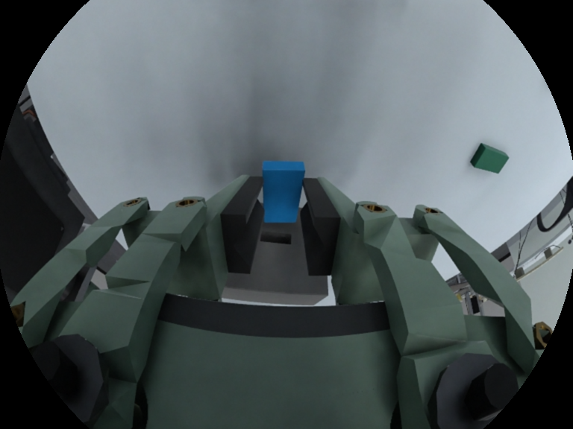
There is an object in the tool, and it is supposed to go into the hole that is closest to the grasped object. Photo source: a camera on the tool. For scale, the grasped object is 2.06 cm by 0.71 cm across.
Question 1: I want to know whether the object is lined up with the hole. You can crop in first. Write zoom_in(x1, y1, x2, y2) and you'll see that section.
zoom_in(210, 130, 350, 270)
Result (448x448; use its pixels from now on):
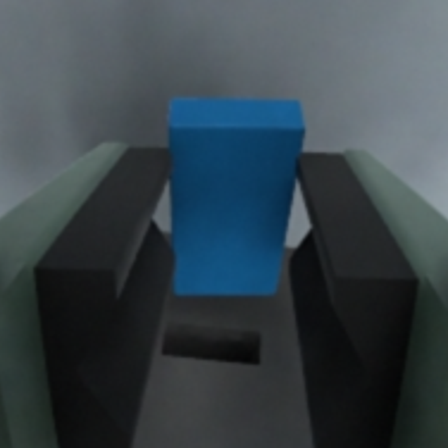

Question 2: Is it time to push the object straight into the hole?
No. Tilt the object's rear end 5.1 degrees right, pivoting on its leading end. Twist it 4.4 degrees clockwise, as seen from its rear end. Shift the object 3.7 mm towards the camera. Then guide it straight in.
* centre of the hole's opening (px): (212, 343)
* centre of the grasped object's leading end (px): (224, 281)
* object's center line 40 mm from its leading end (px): (235, 131)
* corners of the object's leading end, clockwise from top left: (174, 267), (273, 267), (276, 295), (173, 296)
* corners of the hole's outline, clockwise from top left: (164, 321), (260, 332), (260, 365), (161, 354)
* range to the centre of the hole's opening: 14.4 cm
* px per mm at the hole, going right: 4.5
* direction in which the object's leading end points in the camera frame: [-0.07, 0.60, 0.80]
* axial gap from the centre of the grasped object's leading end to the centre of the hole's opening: 19.0 mm
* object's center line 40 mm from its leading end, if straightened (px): (258, 133)
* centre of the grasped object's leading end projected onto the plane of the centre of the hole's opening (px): (213, 329)
